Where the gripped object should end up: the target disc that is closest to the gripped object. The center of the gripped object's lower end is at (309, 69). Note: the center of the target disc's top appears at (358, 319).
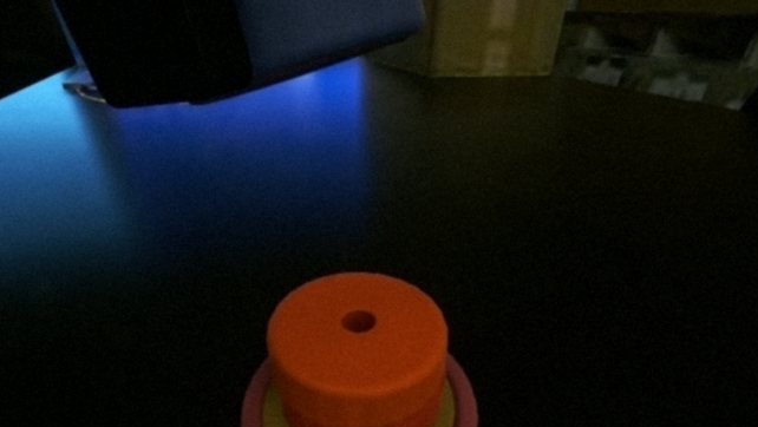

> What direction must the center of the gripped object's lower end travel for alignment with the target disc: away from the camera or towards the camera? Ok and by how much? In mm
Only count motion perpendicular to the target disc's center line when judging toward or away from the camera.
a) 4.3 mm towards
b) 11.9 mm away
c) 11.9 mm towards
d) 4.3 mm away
a

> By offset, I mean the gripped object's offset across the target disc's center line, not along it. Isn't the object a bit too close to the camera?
No

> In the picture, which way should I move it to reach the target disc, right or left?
right

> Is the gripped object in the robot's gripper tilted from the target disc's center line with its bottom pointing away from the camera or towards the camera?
Towards

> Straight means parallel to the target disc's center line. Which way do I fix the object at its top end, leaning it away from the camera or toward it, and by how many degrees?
Toward the camera, 8°

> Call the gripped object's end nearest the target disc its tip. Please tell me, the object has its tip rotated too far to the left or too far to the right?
Too far to the right.
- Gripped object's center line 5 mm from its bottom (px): (297, 33)
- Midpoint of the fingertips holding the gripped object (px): (288, 73)
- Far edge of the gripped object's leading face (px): (318, 70)
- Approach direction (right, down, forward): [-0.04, 0.85, 0.52]
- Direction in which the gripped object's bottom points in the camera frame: [0.29, 0.86, 0.41]
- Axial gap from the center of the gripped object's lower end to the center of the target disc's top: 46.4 mm
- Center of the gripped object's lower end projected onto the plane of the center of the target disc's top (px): (320, 307)
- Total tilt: 20°
